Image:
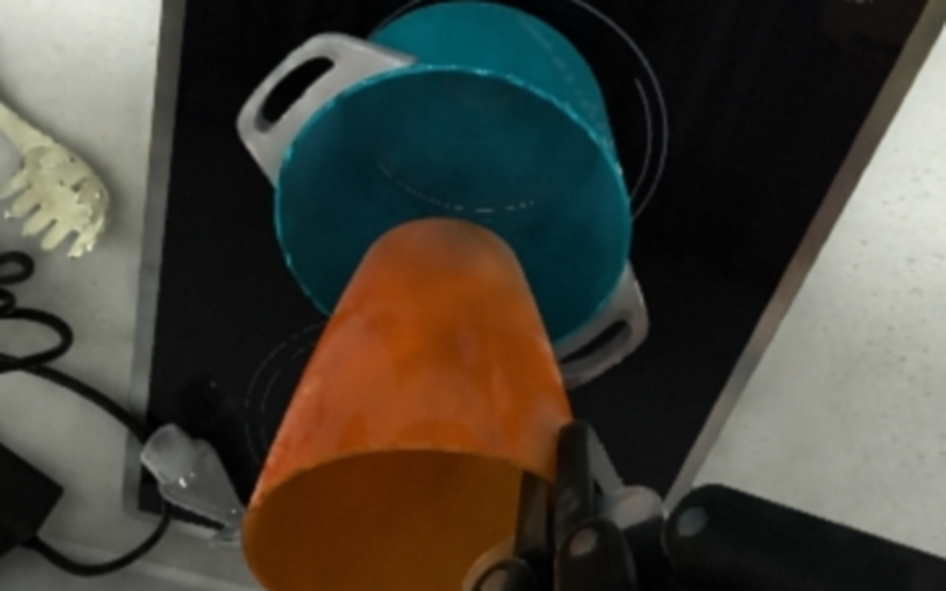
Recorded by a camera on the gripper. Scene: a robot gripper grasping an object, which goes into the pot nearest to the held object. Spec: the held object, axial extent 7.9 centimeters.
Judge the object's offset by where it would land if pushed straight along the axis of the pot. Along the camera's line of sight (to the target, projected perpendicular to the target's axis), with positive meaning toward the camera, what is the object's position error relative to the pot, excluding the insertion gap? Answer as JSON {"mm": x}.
{"mm": -13.8}
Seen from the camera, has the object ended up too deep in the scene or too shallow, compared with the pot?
Too deep
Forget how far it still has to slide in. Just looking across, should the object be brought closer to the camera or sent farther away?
closer
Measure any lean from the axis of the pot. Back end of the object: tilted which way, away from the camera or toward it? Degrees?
Away from the camera, 6°
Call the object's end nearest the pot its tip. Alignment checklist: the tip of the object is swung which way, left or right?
left
